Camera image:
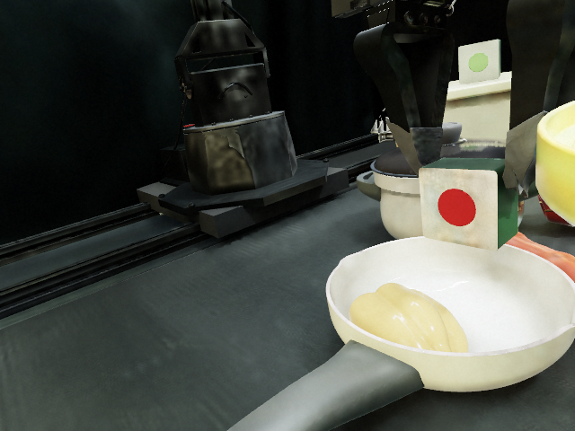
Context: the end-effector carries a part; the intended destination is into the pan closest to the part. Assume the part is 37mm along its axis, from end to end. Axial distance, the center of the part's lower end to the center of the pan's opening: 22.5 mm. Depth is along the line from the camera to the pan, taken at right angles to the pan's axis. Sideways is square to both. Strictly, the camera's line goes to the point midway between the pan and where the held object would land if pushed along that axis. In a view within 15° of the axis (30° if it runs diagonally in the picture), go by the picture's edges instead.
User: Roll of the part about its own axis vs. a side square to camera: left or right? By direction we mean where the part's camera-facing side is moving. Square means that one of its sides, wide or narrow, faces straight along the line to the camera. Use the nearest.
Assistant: left
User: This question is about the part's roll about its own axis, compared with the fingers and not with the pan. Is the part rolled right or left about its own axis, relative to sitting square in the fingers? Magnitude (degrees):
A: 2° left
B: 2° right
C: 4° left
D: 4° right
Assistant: D
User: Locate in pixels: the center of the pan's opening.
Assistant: x=438, y=281
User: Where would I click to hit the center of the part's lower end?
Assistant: x=468, y=236
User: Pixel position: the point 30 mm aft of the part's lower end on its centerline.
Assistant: x=466, y=177
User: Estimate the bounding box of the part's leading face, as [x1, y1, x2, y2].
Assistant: [423, 224, 517, 252]
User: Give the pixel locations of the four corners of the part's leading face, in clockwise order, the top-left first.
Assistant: x=423, y=237, x=444, y=224, x=517, y=235, x=497, y=252
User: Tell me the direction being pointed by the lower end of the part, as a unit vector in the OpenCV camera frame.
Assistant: [0.17, 0.94, 0.30]
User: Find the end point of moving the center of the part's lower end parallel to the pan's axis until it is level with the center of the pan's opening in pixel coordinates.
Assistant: x=469, y=277
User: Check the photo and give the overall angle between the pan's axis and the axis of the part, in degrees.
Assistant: 1°
